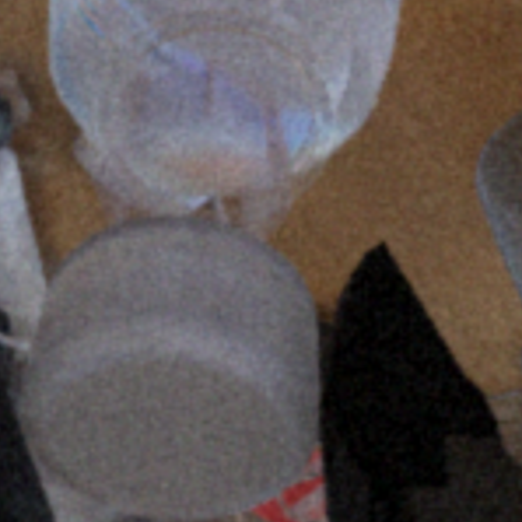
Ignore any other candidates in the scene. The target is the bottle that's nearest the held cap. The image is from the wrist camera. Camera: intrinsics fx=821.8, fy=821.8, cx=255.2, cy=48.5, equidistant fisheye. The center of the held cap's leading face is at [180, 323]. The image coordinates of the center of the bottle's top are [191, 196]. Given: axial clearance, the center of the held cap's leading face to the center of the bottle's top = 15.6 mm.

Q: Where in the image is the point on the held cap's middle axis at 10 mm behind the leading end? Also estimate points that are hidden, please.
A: [172, 388]
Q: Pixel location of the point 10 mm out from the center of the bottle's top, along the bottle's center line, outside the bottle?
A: [186, 249]
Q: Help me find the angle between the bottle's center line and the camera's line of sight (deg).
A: 37
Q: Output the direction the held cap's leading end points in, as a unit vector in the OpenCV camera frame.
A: [0.00, -0.38, 0.92]
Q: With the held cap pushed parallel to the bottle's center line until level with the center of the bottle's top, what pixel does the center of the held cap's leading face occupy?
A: [188, 234]
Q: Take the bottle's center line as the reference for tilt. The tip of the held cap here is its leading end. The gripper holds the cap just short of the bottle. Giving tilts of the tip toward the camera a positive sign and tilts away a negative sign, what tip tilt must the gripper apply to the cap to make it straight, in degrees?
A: +4°
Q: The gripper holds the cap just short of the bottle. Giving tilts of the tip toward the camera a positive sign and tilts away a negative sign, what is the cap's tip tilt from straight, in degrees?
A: -4°
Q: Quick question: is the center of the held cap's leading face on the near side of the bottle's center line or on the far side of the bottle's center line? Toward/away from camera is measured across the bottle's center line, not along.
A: Far side
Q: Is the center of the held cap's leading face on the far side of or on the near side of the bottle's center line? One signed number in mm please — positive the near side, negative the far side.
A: -6.1
